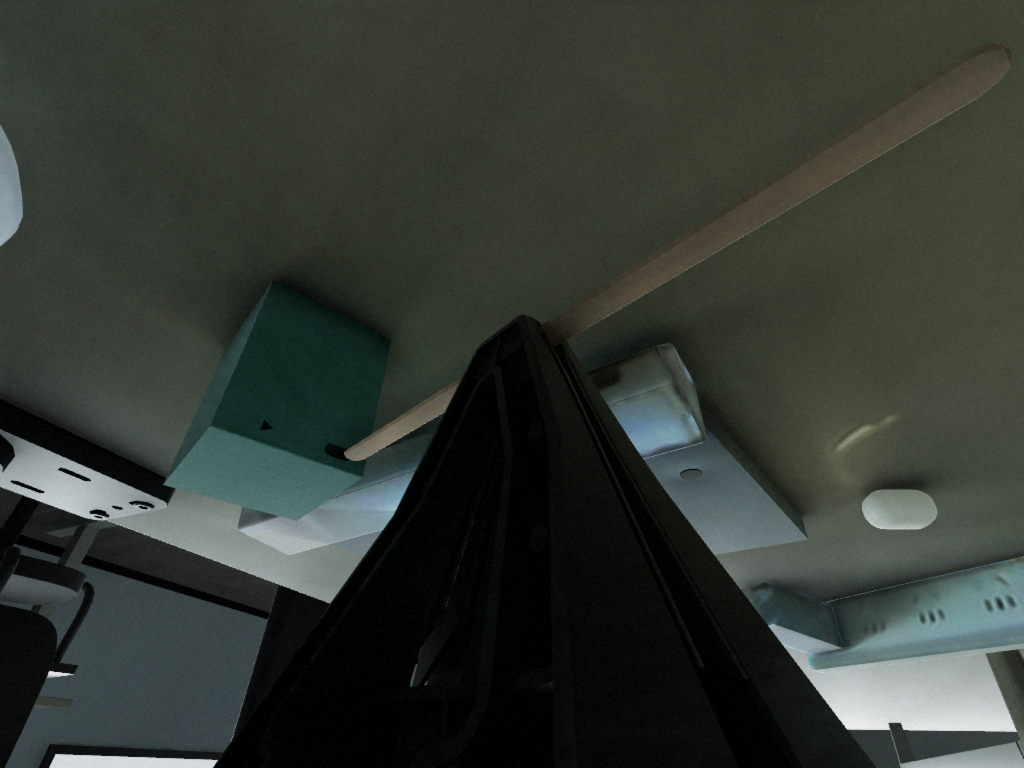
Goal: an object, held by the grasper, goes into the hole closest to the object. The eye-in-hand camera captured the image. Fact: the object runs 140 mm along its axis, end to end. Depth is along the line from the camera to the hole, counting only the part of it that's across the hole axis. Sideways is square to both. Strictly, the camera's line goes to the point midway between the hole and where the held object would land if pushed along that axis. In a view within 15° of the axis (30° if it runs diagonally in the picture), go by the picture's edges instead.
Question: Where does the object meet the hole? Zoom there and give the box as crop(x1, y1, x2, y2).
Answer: crop(300, 380, 430, 510)
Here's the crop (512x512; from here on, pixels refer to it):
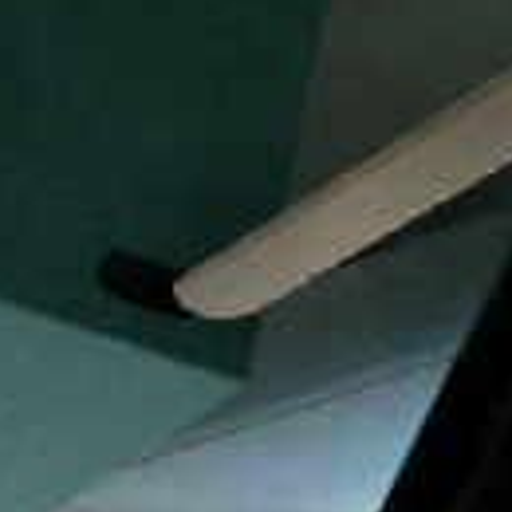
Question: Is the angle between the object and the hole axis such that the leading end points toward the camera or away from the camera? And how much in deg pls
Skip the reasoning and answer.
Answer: Away, 4 degrees
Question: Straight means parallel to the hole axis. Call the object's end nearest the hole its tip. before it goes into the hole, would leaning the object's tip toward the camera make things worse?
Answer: no
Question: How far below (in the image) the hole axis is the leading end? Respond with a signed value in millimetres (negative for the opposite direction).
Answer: 3
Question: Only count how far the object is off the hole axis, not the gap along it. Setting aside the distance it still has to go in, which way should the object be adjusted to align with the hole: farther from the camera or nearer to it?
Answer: Farther
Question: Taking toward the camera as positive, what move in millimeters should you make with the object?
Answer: -4 mm
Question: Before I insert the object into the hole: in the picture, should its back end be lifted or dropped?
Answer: Lifted
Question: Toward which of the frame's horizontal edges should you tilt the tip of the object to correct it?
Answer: Toward the bottom edge
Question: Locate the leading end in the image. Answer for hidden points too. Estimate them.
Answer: x=198, y=306
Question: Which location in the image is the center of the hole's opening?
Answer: x=150, y=284
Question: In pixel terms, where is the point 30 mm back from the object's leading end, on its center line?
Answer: x=422, y=168
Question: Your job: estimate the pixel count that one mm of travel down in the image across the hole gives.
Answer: 13.6
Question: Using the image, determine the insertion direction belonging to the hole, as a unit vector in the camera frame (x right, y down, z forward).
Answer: [-0.67, 0.43, 0.61]
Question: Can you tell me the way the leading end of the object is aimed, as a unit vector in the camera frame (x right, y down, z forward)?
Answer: [-0.66, 0.37, 0.65]
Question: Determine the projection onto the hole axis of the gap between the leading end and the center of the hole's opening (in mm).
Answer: 9 mm
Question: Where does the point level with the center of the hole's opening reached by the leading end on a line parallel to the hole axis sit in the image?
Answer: x=139, y=349
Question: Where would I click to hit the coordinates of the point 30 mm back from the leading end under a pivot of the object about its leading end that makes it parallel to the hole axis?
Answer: x=430, y=138
